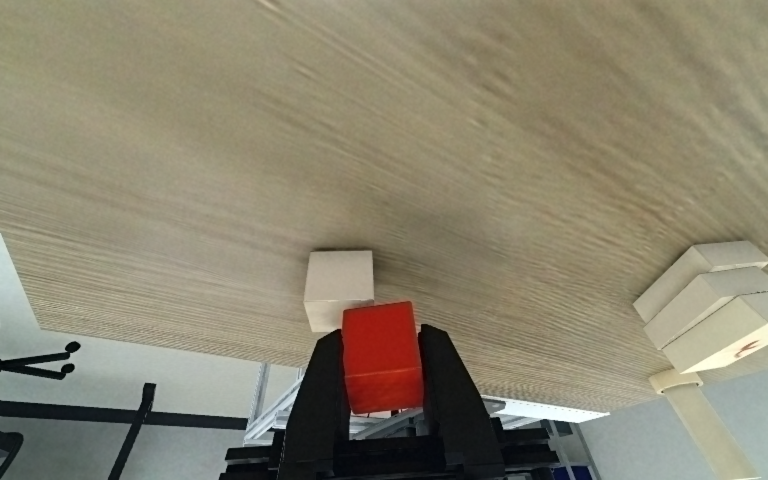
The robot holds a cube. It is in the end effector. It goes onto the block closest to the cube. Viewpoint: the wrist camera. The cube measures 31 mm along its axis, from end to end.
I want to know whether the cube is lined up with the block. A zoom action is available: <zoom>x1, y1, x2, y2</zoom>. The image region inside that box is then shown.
<zoom>270, 230, 520, 480</zoom>
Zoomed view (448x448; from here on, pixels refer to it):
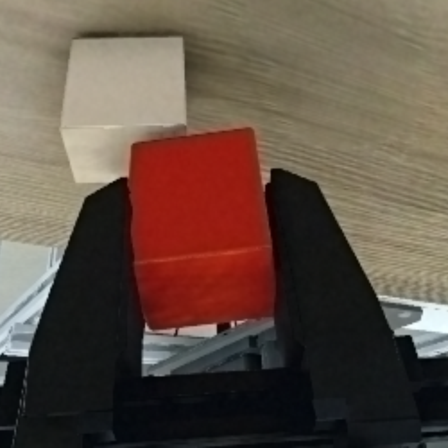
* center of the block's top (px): (127, 156)
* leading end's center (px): (200, 171)
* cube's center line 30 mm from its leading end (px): (205, 290)
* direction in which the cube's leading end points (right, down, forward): [-0.04, -0.60, 0.80]
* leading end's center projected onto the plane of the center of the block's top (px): (199, 152)
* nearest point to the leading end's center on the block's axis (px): (126, 175)
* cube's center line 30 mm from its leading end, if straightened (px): (207, 301)
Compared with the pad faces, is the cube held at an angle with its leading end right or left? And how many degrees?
0 degrees
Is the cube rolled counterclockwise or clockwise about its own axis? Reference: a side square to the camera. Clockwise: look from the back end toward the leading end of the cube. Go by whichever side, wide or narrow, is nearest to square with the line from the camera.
counterclockwise
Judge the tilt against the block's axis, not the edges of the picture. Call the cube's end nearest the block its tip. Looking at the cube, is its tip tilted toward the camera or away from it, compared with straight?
away
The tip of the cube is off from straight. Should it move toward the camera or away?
toward
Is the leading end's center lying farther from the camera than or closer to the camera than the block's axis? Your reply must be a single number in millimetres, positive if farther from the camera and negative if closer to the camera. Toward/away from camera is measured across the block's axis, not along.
-1.4
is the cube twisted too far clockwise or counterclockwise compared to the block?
counterclockwise
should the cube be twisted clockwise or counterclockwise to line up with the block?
clockwise
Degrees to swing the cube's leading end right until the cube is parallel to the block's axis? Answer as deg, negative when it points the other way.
-1
